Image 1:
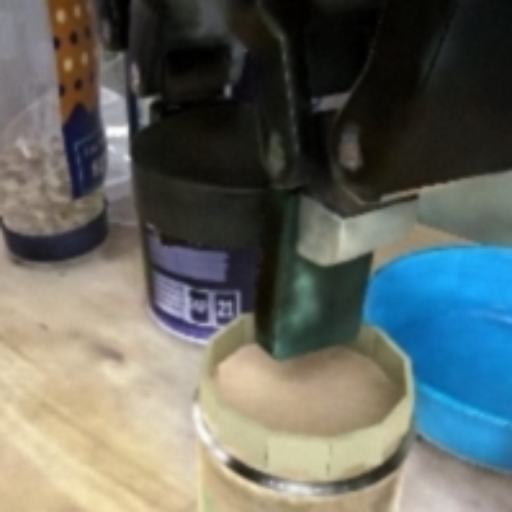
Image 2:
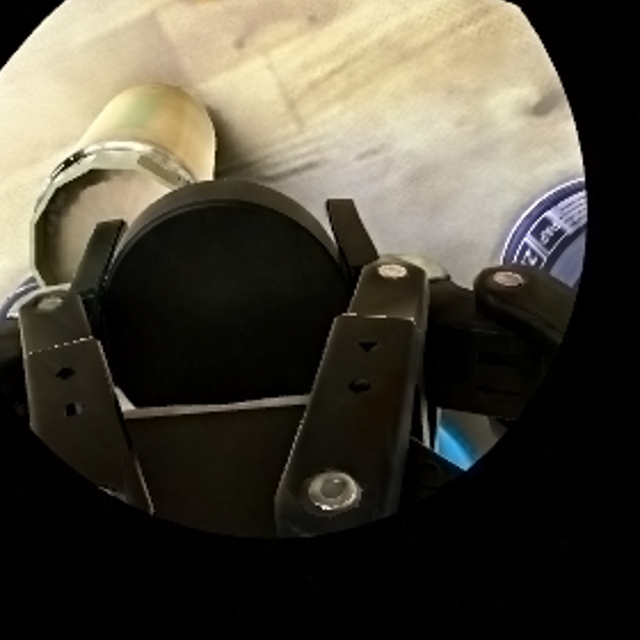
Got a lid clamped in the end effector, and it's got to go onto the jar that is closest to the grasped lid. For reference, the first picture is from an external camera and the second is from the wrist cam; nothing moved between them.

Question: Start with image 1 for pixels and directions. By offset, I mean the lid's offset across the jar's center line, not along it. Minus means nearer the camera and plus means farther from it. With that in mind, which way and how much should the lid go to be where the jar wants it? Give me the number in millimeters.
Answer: -24.5 mm
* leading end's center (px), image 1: (244, 196)
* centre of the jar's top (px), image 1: (304, 365)
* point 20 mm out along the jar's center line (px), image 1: (311, 284)
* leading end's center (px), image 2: (226, 294)
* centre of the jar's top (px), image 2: (113, 247)
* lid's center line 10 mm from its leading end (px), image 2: (226, 319)
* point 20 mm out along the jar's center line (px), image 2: (99, 285)
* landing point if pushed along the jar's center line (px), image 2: (228, 242)
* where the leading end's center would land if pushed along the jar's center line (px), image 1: (242, 296)
